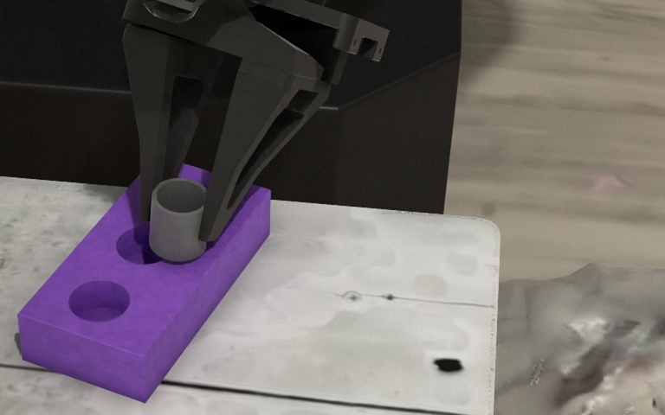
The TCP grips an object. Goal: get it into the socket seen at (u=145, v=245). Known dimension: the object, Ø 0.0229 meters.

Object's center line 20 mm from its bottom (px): (180, 204)
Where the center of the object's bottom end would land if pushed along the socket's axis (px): (177, 248)
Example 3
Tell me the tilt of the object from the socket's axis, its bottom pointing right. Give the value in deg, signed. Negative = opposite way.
-4
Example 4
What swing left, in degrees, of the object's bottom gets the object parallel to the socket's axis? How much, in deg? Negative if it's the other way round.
-4
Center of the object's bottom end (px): (177, 242)
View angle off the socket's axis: 50°
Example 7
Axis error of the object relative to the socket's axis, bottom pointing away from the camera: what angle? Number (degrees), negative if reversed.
2
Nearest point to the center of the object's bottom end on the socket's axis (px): (145, 238)
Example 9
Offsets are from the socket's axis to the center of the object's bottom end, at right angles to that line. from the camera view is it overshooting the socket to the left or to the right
to the right
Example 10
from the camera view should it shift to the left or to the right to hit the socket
to the left
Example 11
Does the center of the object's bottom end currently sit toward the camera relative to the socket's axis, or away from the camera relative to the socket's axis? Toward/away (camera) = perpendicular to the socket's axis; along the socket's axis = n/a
Toward
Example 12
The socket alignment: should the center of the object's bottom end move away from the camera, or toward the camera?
Away
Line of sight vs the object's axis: 48°
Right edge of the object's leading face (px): (206, 242)
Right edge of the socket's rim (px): (174, 244)
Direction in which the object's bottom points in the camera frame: [-0.12, 0.76, 0.64]
